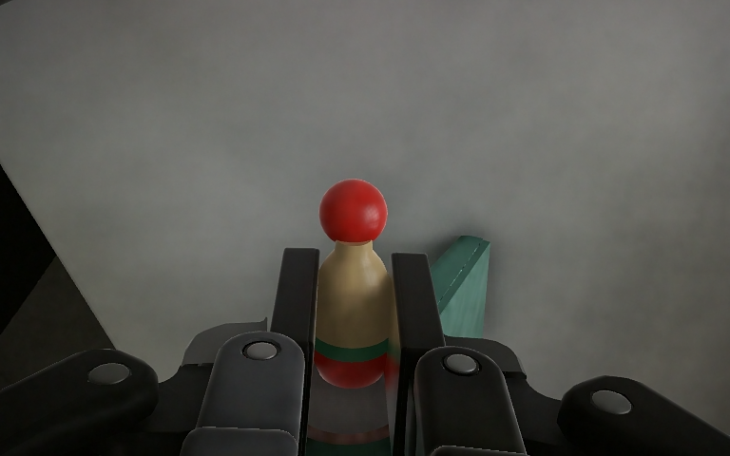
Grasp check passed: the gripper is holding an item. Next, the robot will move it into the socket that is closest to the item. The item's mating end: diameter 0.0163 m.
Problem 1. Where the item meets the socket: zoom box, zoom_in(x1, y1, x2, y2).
zoom_in(200, 90, 550, 440)
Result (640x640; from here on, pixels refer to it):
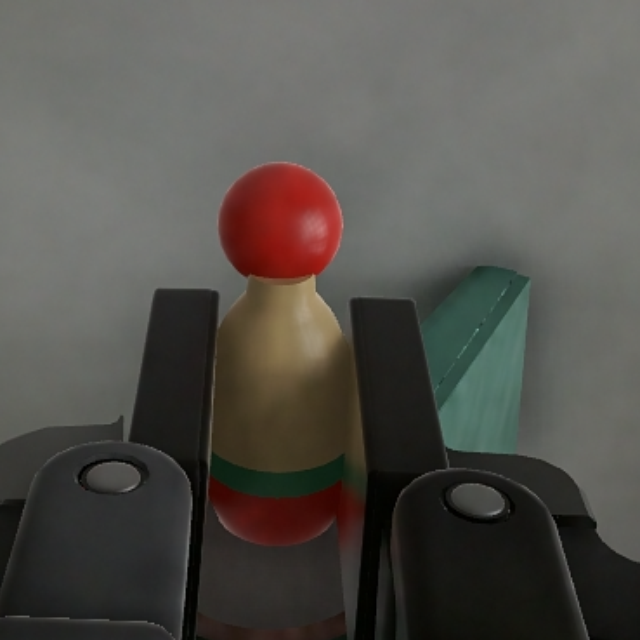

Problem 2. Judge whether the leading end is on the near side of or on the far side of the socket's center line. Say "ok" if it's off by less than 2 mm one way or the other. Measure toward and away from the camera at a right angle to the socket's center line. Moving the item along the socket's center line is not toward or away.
Far side

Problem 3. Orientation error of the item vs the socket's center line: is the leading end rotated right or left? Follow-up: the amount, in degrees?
Left, 1.5°

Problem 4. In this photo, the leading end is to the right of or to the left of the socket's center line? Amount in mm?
Right, 0.5 mm
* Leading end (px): (276, 512)
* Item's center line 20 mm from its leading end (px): (279, 349)
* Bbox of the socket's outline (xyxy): [162, 486, 381, 628]
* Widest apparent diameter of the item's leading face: 125 px
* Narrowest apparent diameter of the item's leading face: 78 px
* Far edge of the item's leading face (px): (275, 475)
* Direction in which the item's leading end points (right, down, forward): [-0.03, 0.89, 0.46]

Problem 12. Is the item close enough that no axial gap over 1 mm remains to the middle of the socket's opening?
Yes
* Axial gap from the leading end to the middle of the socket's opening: 0.3 mm
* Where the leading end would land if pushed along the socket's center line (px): (276, 515)
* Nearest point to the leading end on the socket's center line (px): (271, 550)
